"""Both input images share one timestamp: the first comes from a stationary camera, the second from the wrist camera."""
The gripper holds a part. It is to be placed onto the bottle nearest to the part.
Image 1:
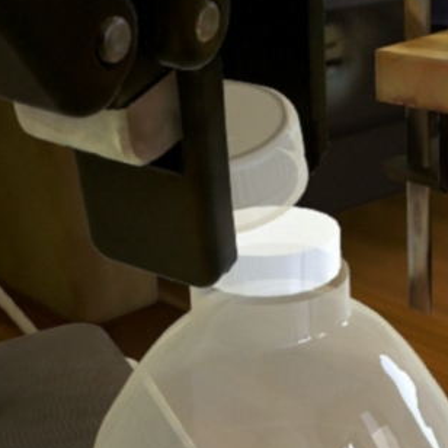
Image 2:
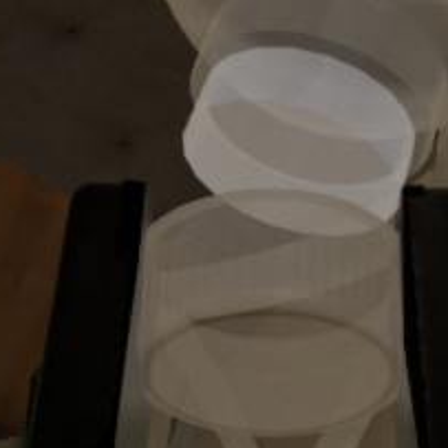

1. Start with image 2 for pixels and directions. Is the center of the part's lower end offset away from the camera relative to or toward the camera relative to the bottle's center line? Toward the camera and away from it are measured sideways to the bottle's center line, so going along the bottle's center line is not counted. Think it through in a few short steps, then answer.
Image 2: leading end at [271, 271], bottle at [289, 173]
Image 1: leading end at [219, 183], bottle at [269, 228]
Let g be the gap along the axis, d the offset away from image 2's camera, and s the offset to the right in image 2
s ≈ 1.5 mm
In image 2 it looks 9.8 mm out along the axis: 0.85 g + 0.53 d = 9.8
In image 1 it looks -7.4 mm across the axis (right is positive): -0.77 d - 0.64 s = -7.4
Solving: g = 6.3 mm, d = 8.4 mm
Answer: away

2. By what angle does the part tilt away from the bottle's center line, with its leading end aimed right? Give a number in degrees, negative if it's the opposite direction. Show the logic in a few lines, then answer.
Leading end at [271, 271]
10 mm back along its center line: [270, 363]
If it were straight, that would be at [240, 363]
The difference has a component of 28.1 px right
At about 10.73 px/mm, that's 28.1 / 10.73 = 2.6 mm
Its tail end leans asin(2.6 / 10) = 15° that way, so its leading end points left
Answer: -15

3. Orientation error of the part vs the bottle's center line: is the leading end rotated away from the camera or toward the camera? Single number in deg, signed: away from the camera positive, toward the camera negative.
7

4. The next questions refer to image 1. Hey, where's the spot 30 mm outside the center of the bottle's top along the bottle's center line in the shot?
[260, 35]

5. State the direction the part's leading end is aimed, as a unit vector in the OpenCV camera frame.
[0.05, 0.79, 0.61]

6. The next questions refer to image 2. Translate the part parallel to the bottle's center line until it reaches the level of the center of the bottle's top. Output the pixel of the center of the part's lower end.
[289, 219]

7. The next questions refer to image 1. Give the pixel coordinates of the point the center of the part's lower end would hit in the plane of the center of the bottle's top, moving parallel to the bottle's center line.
[221, 221]

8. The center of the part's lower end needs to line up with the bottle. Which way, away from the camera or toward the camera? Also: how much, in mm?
toward, 4.5 mm
